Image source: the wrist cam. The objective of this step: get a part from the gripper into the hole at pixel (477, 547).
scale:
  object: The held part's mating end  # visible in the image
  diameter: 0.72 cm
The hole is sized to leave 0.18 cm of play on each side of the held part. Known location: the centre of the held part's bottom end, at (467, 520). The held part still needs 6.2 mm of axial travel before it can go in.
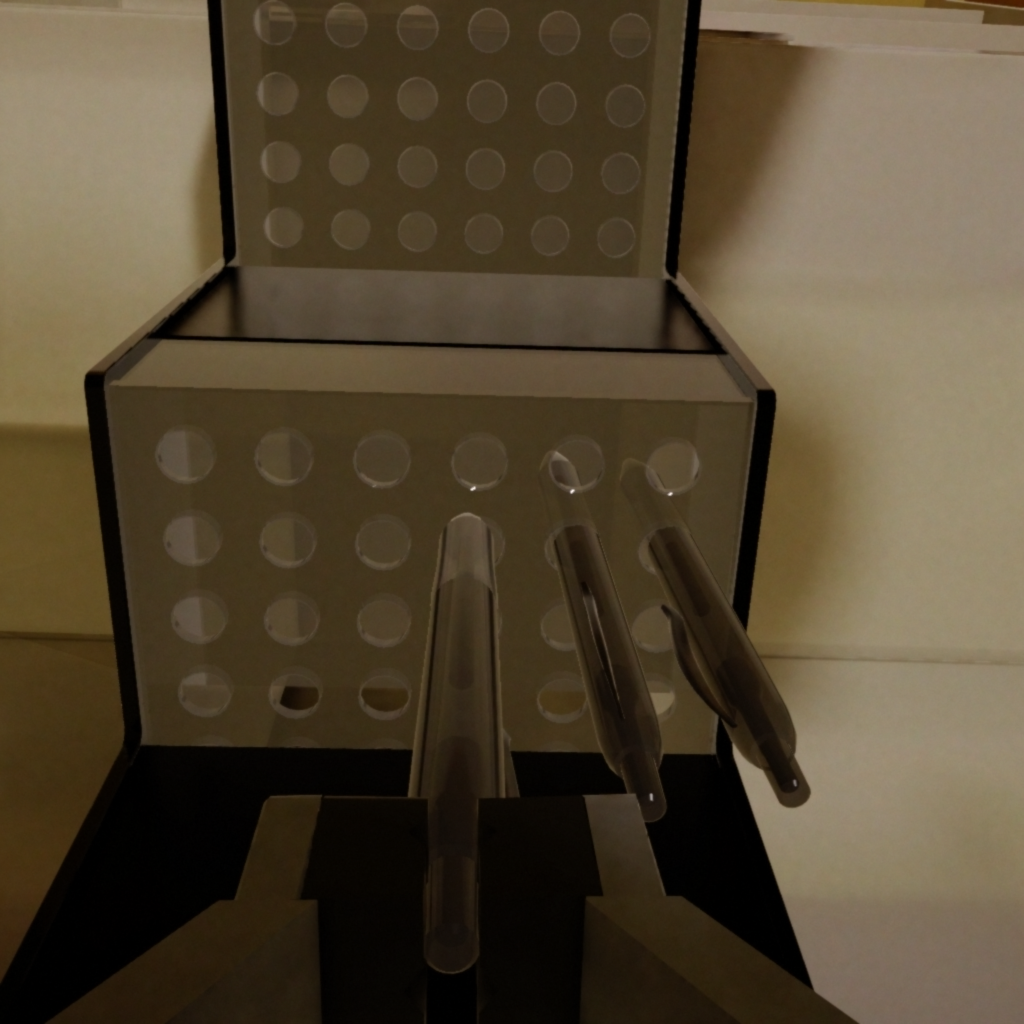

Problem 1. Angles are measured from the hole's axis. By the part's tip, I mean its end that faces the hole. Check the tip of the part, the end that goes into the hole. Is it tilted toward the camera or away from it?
Away from it
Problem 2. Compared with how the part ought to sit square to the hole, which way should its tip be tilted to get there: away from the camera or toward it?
Toward it
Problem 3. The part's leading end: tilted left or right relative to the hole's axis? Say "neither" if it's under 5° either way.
neither
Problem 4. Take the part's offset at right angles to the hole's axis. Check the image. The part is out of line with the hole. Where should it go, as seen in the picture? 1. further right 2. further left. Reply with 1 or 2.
1
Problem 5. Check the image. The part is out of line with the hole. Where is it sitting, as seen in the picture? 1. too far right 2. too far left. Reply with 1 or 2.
2
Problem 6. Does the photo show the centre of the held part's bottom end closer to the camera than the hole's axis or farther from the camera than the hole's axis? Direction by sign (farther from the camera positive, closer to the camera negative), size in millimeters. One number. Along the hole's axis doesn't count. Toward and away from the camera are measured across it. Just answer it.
-9.1
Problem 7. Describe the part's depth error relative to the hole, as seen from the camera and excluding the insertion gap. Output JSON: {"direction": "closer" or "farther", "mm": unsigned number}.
{"direction": "closer", "mm": 9.1}
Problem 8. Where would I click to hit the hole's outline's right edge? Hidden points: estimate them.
(503, 548)
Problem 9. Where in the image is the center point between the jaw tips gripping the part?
(452, 851)
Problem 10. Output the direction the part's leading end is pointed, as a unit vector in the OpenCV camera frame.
[-0.03, -0.25, 0.97]
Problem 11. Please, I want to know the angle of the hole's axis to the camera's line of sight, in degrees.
26°
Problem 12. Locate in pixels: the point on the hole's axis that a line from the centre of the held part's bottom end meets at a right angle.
(477, 560)
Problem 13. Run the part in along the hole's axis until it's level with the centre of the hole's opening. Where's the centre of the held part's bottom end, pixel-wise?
(468, 508)
